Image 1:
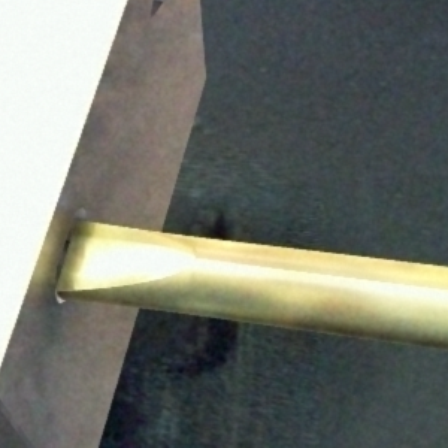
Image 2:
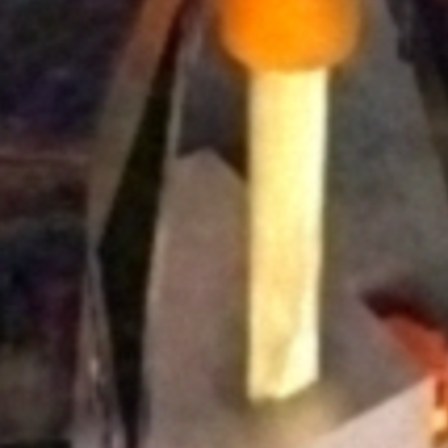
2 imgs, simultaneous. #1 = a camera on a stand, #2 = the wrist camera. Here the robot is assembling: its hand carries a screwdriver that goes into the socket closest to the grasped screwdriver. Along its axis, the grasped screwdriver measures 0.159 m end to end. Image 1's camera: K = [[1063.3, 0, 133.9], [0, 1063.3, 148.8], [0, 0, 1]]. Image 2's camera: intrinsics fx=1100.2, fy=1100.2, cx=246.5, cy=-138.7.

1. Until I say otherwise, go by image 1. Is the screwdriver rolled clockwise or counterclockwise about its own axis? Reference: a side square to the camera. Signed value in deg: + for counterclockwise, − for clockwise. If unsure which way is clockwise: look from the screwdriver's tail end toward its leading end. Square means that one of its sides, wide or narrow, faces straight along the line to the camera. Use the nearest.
-24

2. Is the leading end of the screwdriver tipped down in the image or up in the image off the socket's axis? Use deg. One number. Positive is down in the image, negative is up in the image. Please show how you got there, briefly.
Leading end at (67, 259)
50 mm back along its center line: (404, 302)
If it were straight, that would be at (400, 332)
The difference has a component of 29.8 px up in the image
At about 7.18 px/mm, that's 29.8 / 7.18 = 4.2 mm
Its tail end leans asin(4.2 / 50) = 5° that way, so its leading end points down in the image
Final answer: 5

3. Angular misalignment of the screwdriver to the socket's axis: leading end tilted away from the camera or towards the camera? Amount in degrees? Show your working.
If it were straight, the screwdriver would be seen about 75° from end-on
It's seen about 70° from end-on
Its tail end leans 75 - 70 = 5° towards the camera, so its leading end points away from the camera
Final answer: Away, 5°

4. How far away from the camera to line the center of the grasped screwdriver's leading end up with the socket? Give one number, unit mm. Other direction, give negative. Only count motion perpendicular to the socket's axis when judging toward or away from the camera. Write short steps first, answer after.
Image 1: leading end at (67, 259), socket at (71, 255)
Image 2: leading end at (283, 389), socket at (252, 380)
Let g be the gap along the axis, d the offset away from image 1's camera, and s the offset downward in image 1
s ≈ 0.7 mm
In image 1 it looks -0.6 mm out along the axis: 0.97 g + 0.26 d = -0.6
In image 2 it looks 5.3 mm across the axis (right is positive): -0.79 d + 0.61 s = 5.3
Solving: g = 1.0 mm, d = -6.2 mm
Final answer: 6.2
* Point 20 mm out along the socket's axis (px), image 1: (194, 282)
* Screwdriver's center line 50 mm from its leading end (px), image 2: (286, 171)
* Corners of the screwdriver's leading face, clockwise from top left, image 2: (247, 398), (307, 366), (318, 380), (258, 413)
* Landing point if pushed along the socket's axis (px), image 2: (283, 394)
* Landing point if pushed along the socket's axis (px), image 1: (60, 257)

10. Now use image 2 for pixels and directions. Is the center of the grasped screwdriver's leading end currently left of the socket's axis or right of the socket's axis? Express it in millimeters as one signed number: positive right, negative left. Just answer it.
5.3

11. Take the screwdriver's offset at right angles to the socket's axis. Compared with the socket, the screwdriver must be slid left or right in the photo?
Left
